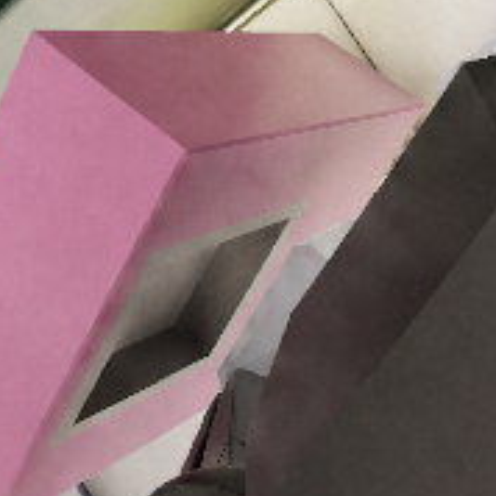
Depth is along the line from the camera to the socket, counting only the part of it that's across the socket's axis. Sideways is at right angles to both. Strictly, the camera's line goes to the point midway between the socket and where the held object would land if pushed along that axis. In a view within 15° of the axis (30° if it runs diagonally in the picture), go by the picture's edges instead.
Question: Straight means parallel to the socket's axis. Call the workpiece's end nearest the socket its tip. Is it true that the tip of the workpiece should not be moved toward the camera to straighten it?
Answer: No
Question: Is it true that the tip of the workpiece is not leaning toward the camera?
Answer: Yes
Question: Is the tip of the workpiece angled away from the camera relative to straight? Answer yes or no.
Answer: yes
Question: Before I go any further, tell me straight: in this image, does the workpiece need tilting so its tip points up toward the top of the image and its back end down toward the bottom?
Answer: No
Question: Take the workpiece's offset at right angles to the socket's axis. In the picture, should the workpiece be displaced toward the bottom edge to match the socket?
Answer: Yes
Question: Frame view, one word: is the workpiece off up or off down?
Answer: up
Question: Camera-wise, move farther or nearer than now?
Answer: Nearer
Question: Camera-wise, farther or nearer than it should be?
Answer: Farther
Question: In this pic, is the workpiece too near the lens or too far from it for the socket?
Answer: Too far
